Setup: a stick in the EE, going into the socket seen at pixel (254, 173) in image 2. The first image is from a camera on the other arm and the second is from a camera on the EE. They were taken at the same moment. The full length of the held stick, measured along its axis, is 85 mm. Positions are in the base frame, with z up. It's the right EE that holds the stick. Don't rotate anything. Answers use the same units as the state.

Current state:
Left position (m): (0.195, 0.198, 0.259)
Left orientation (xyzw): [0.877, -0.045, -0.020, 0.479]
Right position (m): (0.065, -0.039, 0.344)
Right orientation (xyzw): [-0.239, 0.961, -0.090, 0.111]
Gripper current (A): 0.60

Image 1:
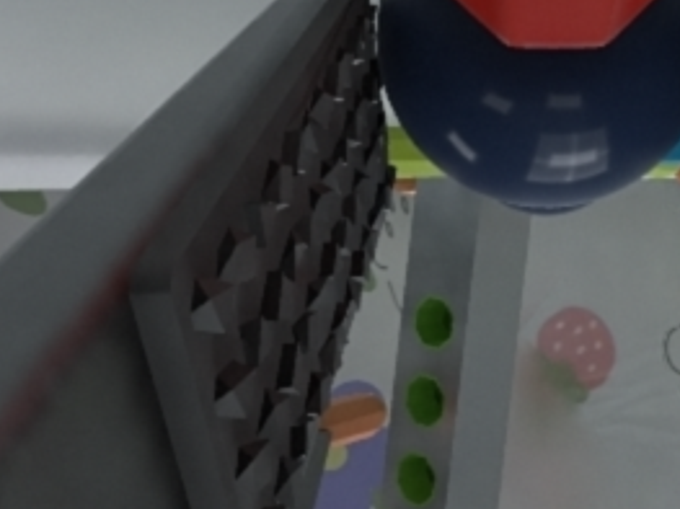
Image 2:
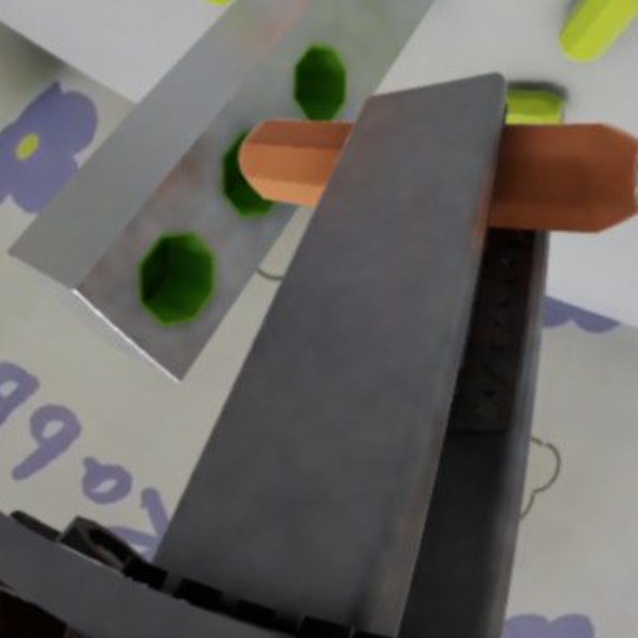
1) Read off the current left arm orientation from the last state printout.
[0.877, -0.045, -0.020, 0.479]
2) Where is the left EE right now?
(0.195, 0.198, 0.259)
